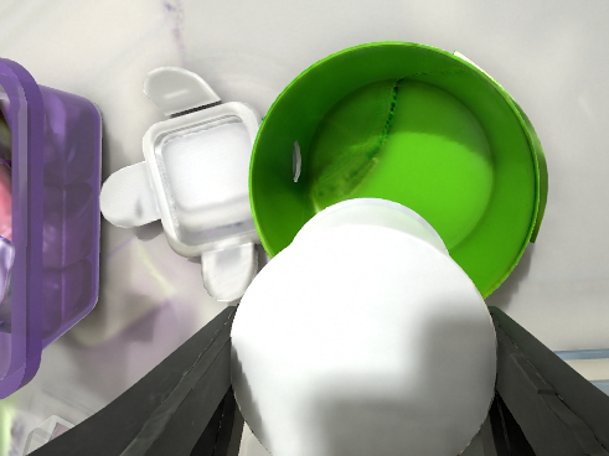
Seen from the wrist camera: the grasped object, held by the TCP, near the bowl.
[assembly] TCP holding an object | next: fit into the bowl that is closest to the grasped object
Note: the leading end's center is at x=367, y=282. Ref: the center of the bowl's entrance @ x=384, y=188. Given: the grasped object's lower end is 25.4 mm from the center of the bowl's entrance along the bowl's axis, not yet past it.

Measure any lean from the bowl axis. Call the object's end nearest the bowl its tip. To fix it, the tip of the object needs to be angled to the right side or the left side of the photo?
It needs to be angled to the right side.
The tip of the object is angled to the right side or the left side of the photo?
It is angled to the left side.
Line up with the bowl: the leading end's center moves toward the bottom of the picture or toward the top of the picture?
up
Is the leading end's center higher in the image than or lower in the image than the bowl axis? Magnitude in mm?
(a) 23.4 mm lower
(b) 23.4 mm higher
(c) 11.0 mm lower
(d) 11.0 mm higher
a
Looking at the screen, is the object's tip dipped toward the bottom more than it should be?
Yes
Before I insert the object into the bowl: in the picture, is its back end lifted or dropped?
Lifted
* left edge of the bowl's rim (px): x=251, y=185
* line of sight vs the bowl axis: 10.7 degrees
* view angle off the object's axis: 17.3 degrees
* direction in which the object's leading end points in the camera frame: [0.05, -0.02, 1.00]
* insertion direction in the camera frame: [0.18, -0.08, 0.98]
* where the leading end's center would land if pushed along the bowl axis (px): x=378, y=255
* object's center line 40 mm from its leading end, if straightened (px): x=335, y=355
